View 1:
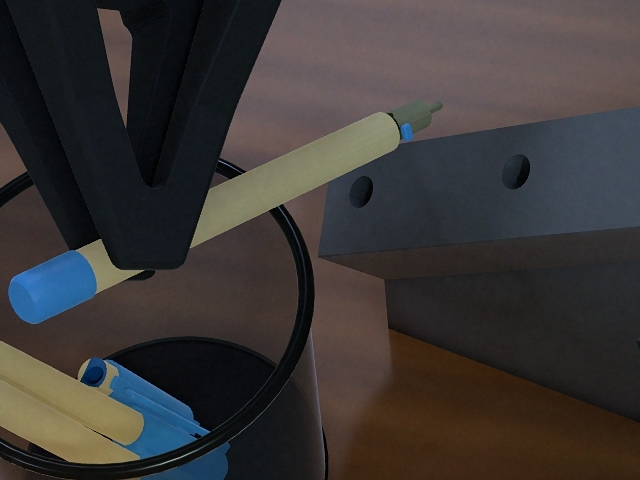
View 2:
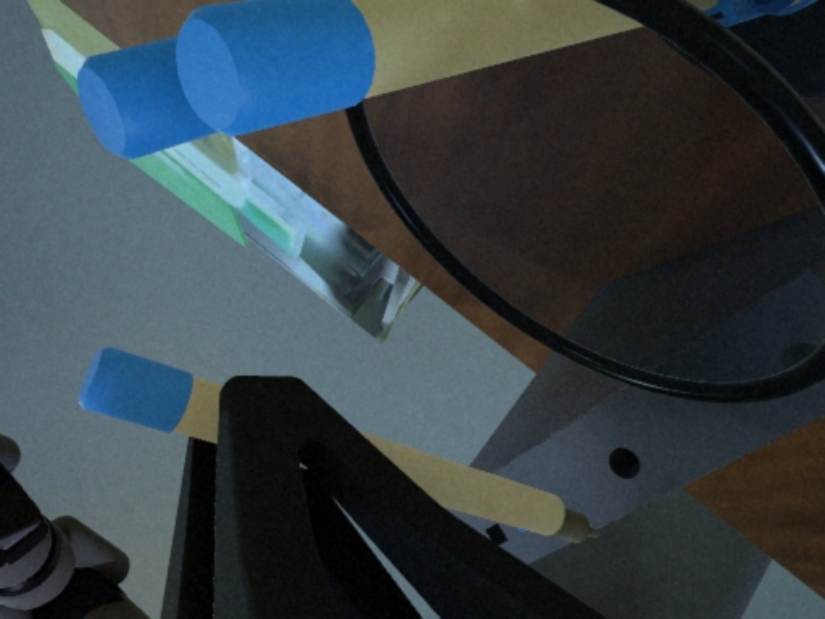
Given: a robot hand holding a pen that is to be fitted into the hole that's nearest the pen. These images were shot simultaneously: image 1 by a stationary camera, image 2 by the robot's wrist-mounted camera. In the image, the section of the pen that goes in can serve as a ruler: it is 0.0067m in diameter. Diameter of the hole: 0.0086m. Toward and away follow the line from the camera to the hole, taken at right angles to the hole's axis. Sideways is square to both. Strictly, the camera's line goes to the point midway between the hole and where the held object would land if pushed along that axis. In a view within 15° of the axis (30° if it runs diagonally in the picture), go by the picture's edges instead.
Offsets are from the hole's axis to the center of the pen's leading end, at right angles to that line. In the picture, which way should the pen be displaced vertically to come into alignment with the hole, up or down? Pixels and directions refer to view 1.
Down
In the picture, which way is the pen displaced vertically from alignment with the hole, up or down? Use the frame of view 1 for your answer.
Up
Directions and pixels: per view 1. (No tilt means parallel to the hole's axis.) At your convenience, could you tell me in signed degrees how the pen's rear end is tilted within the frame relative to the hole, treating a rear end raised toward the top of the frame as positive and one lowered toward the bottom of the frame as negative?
-33°
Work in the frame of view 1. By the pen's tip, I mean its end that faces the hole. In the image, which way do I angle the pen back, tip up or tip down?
Tip down
